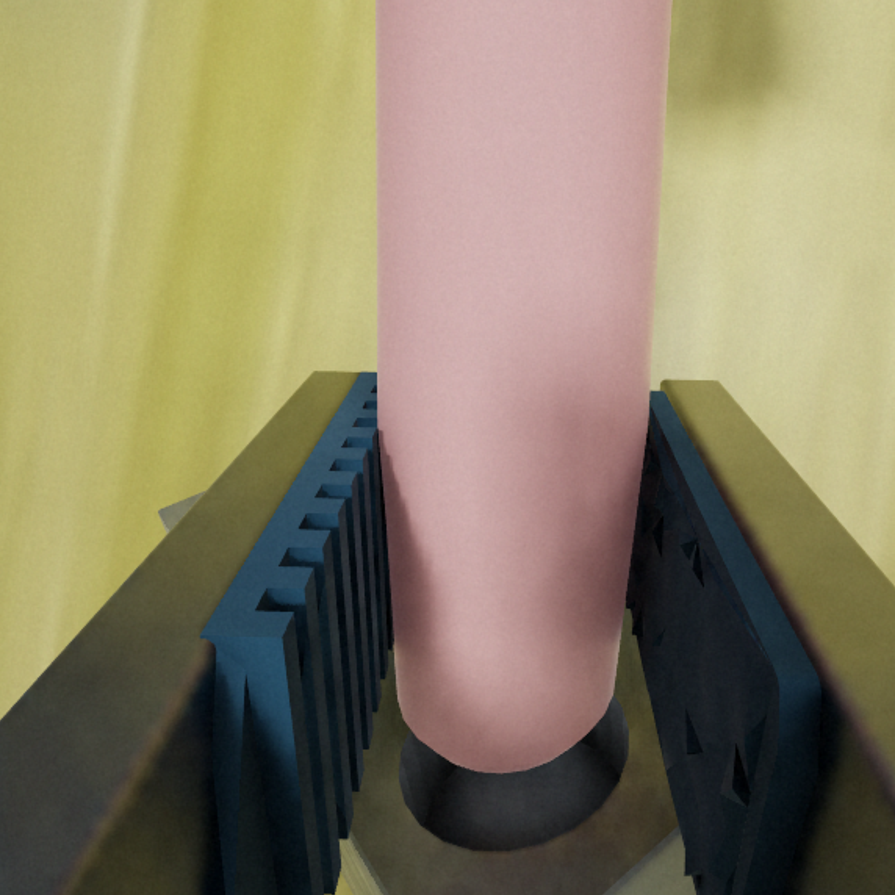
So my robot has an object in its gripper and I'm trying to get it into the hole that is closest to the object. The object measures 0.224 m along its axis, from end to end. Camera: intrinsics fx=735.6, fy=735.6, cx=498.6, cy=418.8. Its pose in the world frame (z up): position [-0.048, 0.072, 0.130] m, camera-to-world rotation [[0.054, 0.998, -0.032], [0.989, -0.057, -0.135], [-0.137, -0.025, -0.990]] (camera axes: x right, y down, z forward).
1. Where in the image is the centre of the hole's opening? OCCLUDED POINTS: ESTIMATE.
[513, 741]

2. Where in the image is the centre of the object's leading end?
[506, 700]

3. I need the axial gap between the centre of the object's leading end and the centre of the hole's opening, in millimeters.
4.4

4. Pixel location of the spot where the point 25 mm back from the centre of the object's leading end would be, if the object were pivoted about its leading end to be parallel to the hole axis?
[477, 513]

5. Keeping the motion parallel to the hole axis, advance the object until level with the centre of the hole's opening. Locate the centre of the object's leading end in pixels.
[510, 728]

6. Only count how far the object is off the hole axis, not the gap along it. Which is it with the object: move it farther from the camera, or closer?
Move it closer to the camera, 1.8 mm.

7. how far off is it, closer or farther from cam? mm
farther, 1.8 mm

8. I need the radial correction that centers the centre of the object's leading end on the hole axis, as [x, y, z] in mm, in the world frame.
[0.9, 0.4, 1.6]

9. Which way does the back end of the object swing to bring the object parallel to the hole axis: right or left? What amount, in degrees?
7° left

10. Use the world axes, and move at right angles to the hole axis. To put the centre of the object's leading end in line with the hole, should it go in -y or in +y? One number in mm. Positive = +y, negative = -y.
+0.4

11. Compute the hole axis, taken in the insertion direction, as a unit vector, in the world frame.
[0.87, 0.00, -0.50]

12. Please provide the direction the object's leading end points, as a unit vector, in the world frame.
[0.88, -0.12, -0.47]
